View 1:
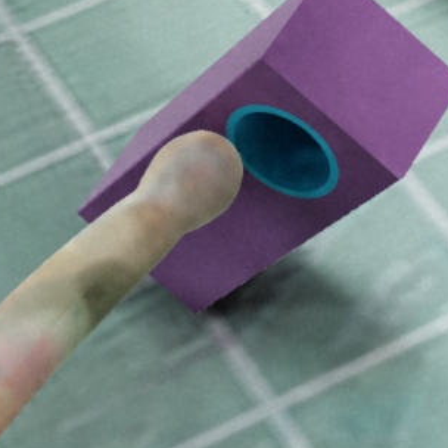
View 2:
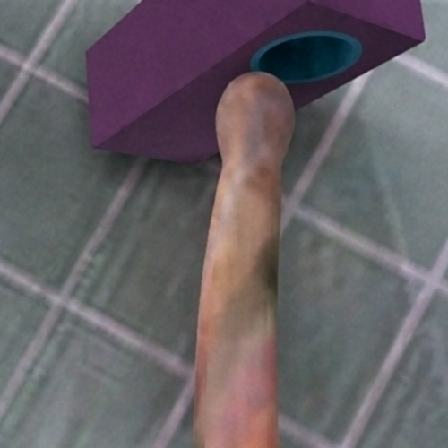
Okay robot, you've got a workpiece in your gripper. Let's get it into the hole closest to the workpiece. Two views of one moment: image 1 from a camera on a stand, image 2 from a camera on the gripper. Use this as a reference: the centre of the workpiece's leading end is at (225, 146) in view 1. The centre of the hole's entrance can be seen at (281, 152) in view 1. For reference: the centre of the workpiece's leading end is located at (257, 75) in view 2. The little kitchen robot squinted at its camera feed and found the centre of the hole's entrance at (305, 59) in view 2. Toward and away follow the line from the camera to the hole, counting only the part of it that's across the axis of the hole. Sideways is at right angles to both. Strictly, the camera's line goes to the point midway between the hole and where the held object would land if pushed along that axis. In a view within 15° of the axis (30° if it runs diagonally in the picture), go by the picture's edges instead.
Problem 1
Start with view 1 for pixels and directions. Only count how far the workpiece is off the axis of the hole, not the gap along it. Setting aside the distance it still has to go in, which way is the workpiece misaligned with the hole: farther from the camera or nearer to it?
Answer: Farther
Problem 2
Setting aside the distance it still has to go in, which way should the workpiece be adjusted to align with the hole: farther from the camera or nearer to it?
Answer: Nearer
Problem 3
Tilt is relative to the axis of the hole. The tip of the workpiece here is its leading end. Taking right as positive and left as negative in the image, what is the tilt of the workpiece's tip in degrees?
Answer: 7°
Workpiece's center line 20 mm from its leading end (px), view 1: (152, 224)
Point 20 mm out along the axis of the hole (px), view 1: (222, 238)
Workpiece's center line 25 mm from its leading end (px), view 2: (254, 207)
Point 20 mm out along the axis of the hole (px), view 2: (317, 163)
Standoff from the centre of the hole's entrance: 2.1 mm
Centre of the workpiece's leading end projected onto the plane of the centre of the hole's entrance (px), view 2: (255, 64)
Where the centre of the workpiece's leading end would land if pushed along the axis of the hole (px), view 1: (232, 137)
